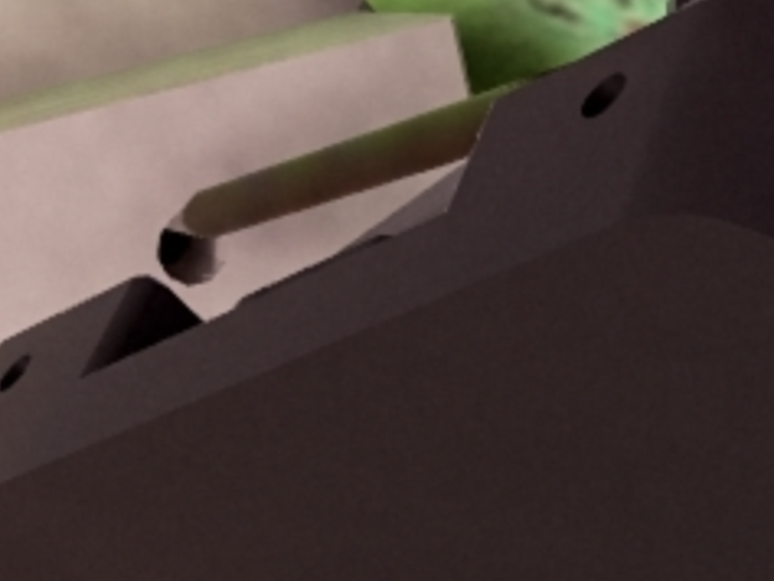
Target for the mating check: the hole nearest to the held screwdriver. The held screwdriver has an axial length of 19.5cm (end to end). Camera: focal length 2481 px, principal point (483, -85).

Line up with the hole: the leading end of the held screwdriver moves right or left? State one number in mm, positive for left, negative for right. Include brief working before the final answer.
Leading end at (165, 228), hole at (192, 248)
Gap along the axis ≈ 6.0 mm
Pushed straight in, it lands at (154, 223)
Its miss has a component of 38.3 px left
Scale that way ≈ 8.16 px/mm
Offset = 38.3 / 8.16 = 4.7 mm
Final answer: -4.7
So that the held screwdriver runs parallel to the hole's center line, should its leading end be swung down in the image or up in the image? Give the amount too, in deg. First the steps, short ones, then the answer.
Leading end at (165, 228)
50 mm back along its center line: (417, 145)
If it were straight, that would be at (271, 275)
The difference has a component of 121.0 px up in the image
At about 9.91 px/mm, that's 121.0 / 9.91 = 12.2 mm
Its back end leans asin(12.2 / 50) = 14° that way, so its leading end points down in the image
Final answer: 14 degrees up
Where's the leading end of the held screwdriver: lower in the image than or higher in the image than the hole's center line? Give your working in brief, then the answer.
Leading end at (165, 228), hole at (192, 248)
Gap along the axis ≈ 6.0 mm
Pushed straight in, it lands at (154, 223)
Its miss has a component of 26.3 px up in the image
Scale that way ≈ 8.31 px/mm
Offset = 26.3 / 8.31 = 3.2 mm
Final answer: higher
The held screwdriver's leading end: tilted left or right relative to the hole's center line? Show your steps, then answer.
Leading end at (165, 228)
50 mm back along its center line: (417, 145)
If it were straight, that would be at (271, 275)
The difference has a component of 158.3 px right
At about 9.52 px/mm, that's 158.3 / 9.52 = 16.6 mm
Its back end leans asin(16.6 / 50) = 19° that way, so its leading end points left
Final answer: left
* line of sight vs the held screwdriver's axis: 33 degrees
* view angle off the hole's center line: 14 degrees
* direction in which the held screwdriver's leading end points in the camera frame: [-0.62, 0.26, 0.74]
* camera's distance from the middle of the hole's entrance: 30.5 cm
